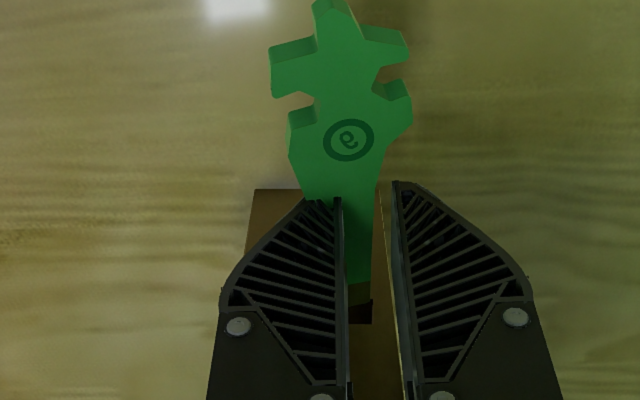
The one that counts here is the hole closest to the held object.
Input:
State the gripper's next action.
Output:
Tilt the held object's tail end 10° farther from the camera, pivoting on its leading end. Twist it 8° clockwise, as seen from its tail end. Then guide it straight in.

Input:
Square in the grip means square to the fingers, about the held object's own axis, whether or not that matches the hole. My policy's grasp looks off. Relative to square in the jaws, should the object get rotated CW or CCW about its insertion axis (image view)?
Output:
CW

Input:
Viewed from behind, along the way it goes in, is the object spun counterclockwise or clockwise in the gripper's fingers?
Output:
counterclockwise

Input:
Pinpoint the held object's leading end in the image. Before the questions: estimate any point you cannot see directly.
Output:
(342, 299)

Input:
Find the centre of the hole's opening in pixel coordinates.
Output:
(342, 311)

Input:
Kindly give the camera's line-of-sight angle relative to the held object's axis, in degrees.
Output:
43°

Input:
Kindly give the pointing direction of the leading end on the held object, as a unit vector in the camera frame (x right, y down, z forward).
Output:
[0.03, 0.77, 0.64]

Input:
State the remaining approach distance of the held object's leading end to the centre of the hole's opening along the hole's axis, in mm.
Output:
4.4 mm

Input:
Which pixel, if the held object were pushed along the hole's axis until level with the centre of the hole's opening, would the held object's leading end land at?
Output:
(342, 312)

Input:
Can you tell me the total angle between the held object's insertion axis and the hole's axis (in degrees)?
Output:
10°
